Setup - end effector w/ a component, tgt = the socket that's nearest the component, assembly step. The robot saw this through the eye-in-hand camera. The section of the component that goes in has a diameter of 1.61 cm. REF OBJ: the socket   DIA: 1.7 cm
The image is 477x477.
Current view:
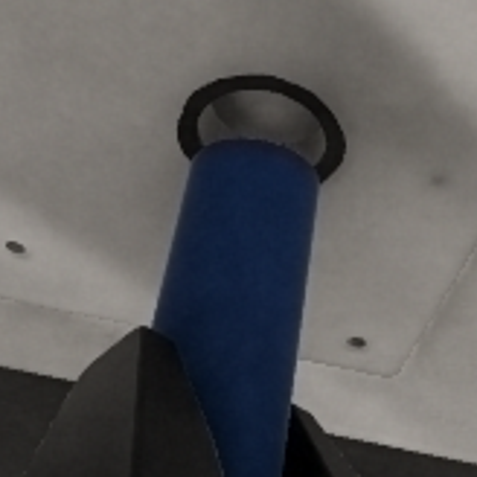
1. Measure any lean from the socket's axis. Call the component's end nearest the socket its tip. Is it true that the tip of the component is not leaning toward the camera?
No

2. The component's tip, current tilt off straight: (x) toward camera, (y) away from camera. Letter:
x

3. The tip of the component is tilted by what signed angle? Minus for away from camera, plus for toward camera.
+6°

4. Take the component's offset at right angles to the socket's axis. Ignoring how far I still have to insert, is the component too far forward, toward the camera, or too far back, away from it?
It's too far forward.
